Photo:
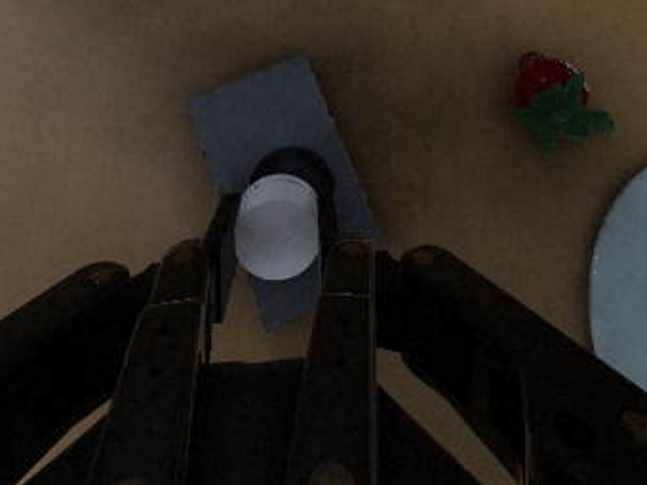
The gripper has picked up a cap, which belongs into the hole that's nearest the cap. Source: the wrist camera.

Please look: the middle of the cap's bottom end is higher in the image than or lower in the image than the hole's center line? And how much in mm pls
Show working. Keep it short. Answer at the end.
Leading end at [279, 213], hole at [292, 193]
Gap along the axis ≈ 5.7 mm
Pushed straight in, it lands at [279, 210]
Its miss has a component of 16.7 px toward the bottom of the picture
Scale that way ≈ 2.72 px/mm
Offset = 16.7 / 2.72 = 6.1 mm
So: lower, 6.1 mm

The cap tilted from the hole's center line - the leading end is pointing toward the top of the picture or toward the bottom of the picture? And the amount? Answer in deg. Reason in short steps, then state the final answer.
Leading end at [279, 213]
10 mm back along its center line: [278, 228]
If it were straight, that would be at [279, 218]
The difference has a component of 10.9 px toward the bottom of the picture
At about 3.06 px/mm, that's 10.9 / 3.06 = 3.6 mm
Its tail end leans asin(3.6 / 10) = 21° that way, so its leading end points toward the top of the picture
So: up, 21°

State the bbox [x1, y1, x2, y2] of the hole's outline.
[246, 146, 337, 244]

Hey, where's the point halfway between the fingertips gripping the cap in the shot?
[279, 217]

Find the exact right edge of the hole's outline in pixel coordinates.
[338, 193]

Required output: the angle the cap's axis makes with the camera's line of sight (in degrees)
30°

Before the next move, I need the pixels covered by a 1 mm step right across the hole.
2.5

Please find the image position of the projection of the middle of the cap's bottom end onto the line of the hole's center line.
[292, 195]

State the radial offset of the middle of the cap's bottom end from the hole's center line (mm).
7.8 mm

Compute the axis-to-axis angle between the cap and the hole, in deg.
21°
